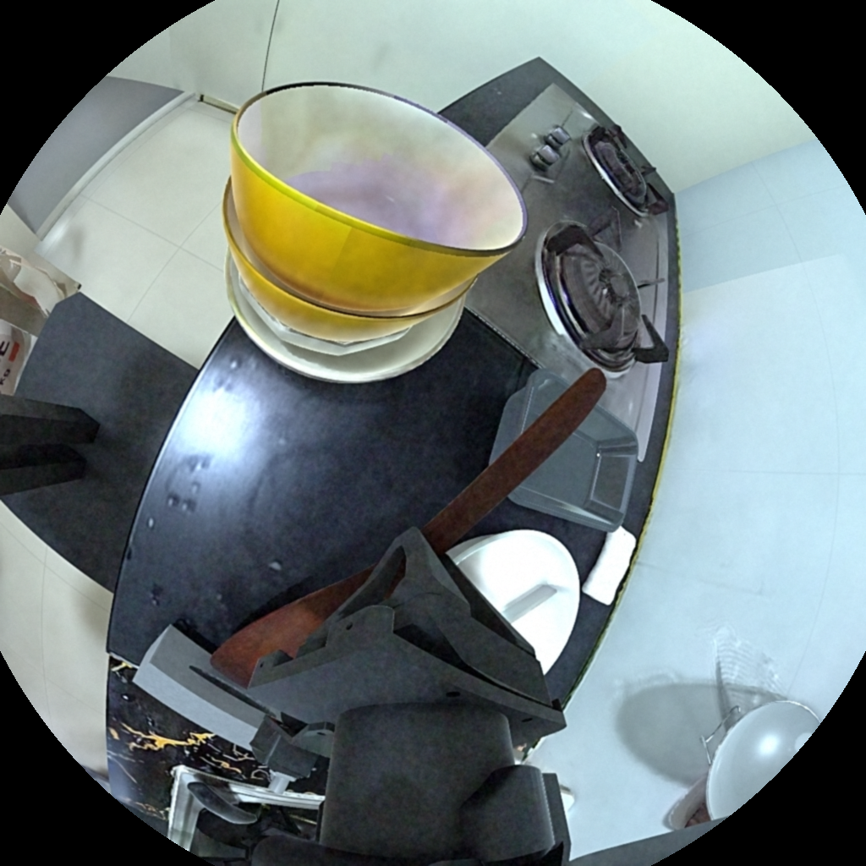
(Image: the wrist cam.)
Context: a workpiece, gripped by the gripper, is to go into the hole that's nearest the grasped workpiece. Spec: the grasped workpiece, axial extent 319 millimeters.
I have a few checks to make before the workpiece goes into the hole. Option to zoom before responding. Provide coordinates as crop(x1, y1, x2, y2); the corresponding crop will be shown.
crop(60, 350, 530, 820)
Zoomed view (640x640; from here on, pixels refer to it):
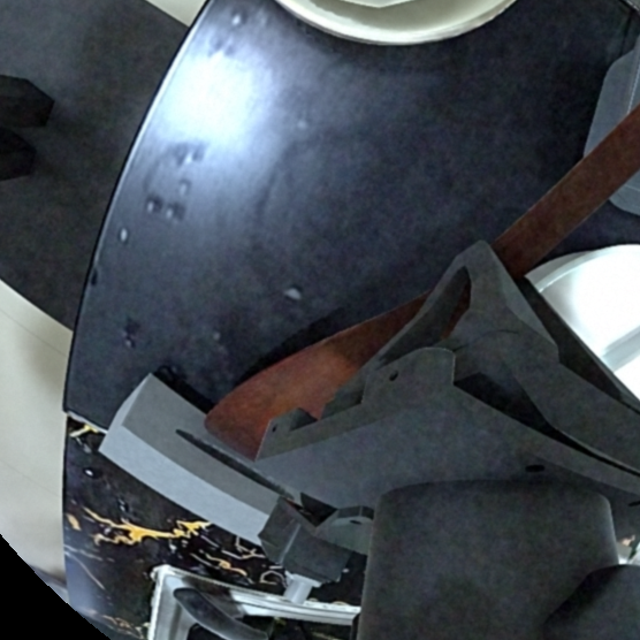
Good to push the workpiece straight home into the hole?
Not yet. Shift the workpiece 2.4 mm up in the image and 4.2 mm toward the camera. Then push it straight in.
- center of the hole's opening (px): (237, 464)
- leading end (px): (251, 460)
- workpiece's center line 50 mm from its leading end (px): (300, 427)
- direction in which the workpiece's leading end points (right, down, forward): [-0.73, 0.68, -0.03]
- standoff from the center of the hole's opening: 8.6 mm
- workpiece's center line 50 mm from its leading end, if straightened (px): (301, 428)
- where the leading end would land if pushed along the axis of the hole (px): (244, 465)
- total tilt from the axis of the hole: 1°
